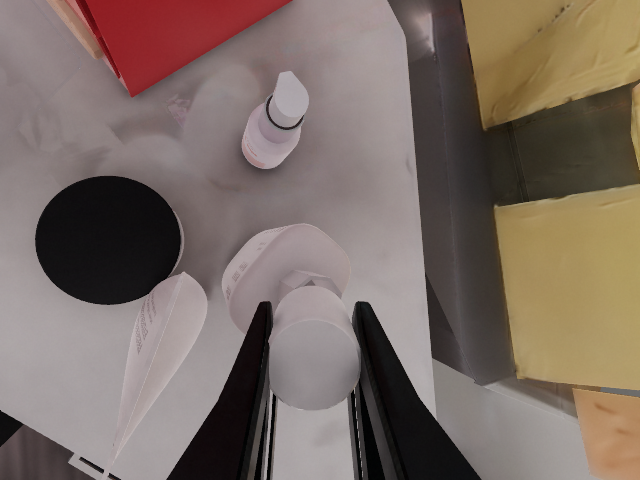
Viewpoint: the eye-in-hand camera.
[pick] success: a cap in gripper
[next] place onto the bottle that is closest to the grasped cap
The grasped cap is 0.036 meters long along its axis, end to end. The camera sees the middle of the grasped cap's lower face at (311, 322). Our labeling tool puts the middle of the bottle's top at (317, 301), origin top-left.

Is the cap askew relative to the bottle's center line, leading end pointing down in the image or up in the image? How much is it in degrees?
Up, 4°
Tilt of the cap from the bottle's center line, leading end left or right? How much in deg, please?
Right, 15°
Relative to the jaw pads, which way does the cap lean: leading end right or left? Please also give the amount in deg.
Right, 2°
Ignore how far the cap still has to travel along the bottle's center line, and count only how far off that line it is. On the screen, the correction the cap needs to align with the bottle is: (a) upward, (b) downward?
(a) upward
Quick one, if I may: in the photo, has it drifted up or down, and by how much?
Down, 4.9 mm
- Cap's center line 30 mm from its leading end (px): (312, 356)
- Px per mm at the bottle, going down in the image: 2.6
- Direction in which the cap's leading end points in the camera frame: [-0.03, -0.07, 1.00]
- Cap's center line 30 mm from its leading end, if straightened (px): (341, 346)
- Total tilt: 16°
